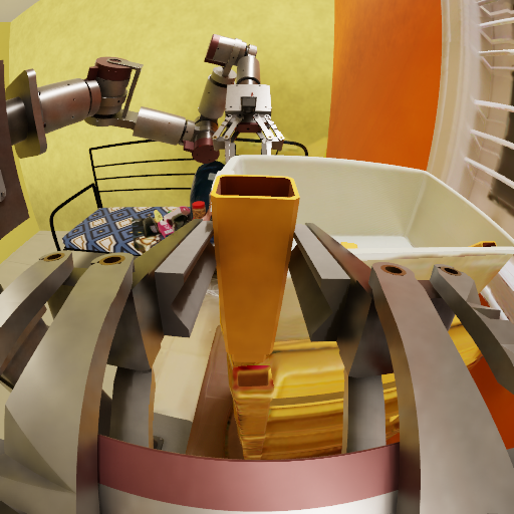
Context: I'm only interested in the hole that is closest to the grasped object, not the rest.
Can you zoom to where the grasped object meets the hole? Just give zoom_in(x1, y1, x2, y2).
zoom_in(170, 230, 340, 400)
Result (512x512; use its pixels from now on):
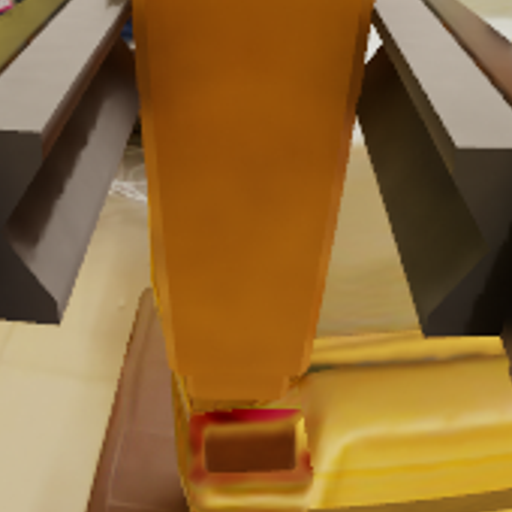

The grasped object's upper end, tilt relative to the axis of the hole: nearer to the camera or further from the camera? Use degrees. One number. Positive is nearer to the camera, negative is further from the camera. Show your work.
Bottom at x=237, y=372
50 mm back along its center line: x=241, y=267
If it were straight, that would be at x=236, y=245
The difference has a component of 21.2 px nearer to the camera
At about 3.38 px/mm, that's 21.2 / 3.38 = 6.3 mm
Its upper end leans asin(6.3 / 50) = 7° that way, so its bottom points further from the camera
=> 7

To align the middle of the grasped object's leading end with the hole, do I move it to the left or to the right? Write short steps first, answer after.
Bottom at x=237, y=372, hole at x=249, y=447
Gap along the axis ≈ 30.1 mm
Pushed straight in, it lands at x=238, y=427
Its miss has a component of 11.9 px to the left
Scale that way ≈ 3.4 px/mm
Offset = 11.9 / 3.4 = 3.5 mm
=> Right

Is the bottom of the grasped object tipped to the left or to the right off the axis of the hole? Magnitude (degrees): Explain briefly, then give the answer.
Bottom at x=237, y=372
50 mm back along its center line: x=241, y=267
If it were straight, that would be at x=236, y=245
The difference has a component of 4.8 px to the right
At about 4.61 px/mm, that's 4.8 / 4.61 = 1.0 mm
Its upper end leans asin(1.0 / 50) = 1° that way, so its bottom points to the left
=> 1° left

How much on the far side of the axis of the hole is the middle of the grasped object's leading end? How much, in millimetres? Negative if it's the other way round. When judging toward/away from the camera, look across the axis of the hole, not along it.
6.7

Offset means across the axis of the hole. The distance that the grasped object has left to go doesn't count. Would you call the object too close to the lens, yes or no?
No

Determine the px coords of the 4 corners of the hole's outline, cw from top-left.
x=203, y=423, x=294, y=420, x=298, y=470, x=203, y=473
